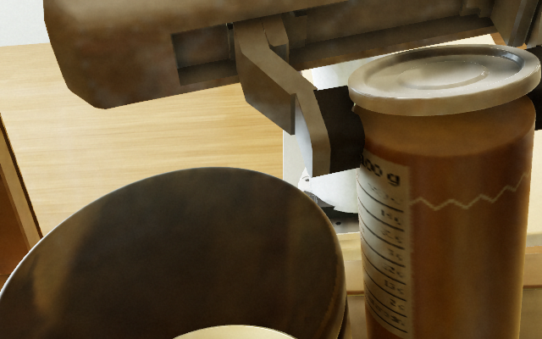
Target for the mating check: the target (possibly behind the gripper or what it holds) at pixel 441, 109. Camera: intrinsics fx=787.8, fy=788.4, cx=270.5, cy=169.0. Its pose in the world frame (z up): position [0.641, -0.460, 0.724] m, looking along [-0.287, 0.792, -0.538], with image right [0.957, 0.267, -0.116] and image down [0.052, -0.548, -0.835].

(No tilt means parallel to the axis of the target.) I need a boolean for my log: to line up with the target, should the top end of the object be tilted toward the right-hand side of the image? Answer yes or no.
yes

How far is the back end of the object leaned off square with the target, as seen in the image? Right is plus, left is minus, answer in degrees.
-4°

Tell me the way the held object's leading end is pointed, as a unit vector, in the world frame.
[0.09, -0.17, -0.98]

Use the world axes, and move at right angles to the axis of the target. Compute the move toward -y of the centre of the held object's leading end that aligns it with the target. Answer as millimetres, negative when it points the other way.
-0.1

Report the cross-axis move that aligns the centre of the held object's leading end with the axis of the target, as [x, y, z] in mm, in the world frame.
[-0.2, 0.1, 0.0]

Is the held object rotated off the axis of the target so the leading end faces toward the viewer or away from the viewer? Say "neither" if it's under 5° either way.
Toward

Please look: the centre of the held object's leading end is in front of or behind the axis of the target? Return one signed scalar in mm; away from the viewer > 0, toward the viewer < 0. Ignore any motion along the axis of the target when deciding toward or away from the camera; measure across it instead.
-0.1

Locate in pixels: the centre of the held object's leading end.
(442, 84)

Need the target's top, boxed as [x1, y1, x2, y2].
[351, 69, 534, 156]

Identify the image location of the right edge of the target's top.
(536, 107)

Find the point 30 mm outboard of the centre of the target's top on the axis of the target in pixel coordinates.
(441, 3)

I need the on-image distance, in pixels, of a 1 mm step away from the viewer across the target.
1.8

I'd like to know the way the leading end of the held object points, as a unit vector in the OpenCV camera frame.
[0.15, 0.92, 0.37]

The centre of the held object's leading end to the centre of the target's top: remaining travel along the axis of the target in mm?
7.4 mm

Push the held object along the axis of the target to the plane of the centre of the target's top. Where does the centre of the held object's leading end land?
(442, 109)

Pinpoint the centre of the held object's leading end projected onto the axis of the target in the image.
(441, 84)
